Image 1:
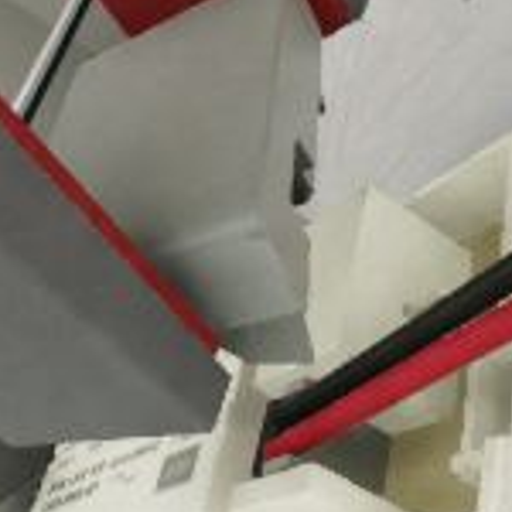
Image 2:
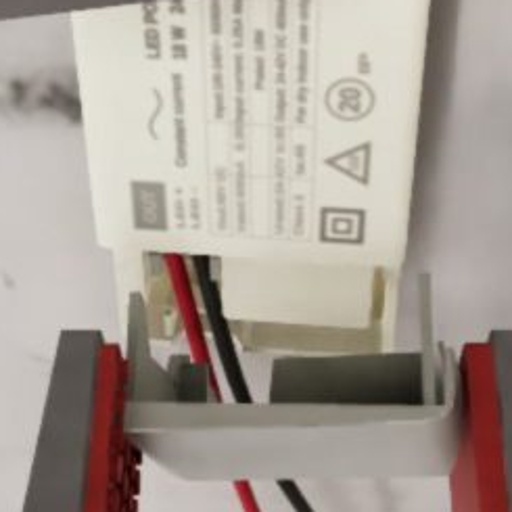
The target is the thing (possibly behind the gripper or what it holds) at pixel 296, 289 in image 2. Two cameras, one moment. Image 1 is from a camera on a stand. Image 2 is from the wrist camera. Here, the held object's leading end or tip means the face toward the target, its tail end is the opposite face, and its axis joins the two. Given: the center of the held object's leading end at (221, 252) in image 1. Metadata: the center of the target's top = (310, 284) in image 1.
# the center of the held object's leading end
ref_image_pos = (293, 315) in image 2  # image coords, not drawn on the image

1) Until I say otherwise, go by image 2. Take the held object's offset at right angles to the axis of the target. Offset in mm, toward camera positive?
3 mm
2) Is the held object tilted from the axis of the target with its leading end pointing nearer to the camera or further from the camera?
Nearer
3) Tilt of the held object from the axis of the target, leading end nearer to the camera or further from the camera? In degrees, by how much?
27 degrees nearer
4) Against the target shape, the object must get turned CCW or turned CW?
CW
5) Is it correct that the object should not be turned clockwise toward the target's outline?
No
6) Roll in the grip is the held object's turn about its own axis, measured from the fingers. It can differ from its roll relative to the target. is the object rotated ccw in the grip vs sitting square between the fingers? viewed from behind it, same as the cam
yes
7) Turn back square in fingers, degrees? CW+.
+12°
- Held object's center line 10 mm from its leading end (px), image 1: (172, 181)
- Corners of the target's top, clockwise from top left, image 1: (290, 235), (371, 179), (336, 347), (251, 388)
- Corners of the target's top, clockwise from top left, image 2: (219, 247), (376, 257), (370, 331), (221, 320)
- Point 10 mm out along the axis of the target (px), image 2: (289, 341)
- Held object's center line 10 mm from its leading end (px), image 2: (292, 393)
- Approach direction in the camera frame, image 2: [0.13, -0.60, 0.79]
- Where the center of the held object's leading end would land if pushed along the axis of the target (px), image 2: (299, 270)
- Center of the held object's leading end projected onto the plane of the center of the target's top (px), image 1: (290, 294)
